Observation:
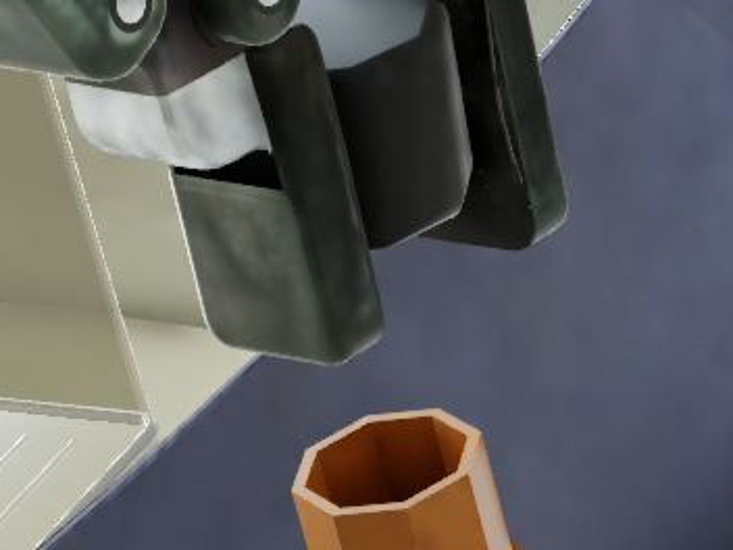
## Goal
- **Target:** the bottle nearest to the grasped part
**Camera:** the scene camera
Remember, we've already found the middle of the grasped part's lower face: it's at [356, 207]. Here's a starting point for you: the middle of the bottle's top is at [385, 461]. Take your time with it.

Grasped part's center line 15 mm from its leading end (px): [333, 82]
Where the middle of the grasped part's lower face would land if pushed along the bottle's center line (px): [421, 449]
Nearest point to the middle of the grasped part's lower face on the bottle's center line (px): [319, 220]
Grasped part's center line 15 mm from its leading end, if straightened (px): [323, 87]
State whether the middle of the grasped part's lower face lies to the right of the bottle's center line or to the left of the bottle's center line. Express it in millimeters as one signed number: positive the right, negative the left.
4.2
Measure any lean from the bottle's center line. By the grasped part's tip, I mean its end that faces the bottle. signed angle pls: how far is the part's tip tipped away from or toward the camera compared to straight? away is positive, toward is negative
-2.5°
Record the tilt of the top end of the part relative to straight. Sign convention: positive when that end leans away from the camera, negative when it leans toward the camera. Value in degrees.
2.5°
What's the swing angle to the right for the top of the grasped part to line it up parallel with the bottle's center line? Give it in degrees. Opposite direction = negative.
-4.4
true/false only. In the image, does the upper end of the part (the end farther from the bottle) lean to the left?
false
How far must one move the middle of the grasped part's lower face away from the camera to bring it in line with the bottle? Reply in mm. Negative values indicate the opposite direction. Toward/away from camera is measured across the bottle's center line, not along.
-0.6
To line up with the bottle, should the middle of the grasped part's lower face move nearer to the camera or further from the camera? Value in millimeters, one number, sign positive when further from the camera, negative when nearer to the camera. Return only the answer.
-0.6
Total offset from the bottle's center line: 4.3 mm
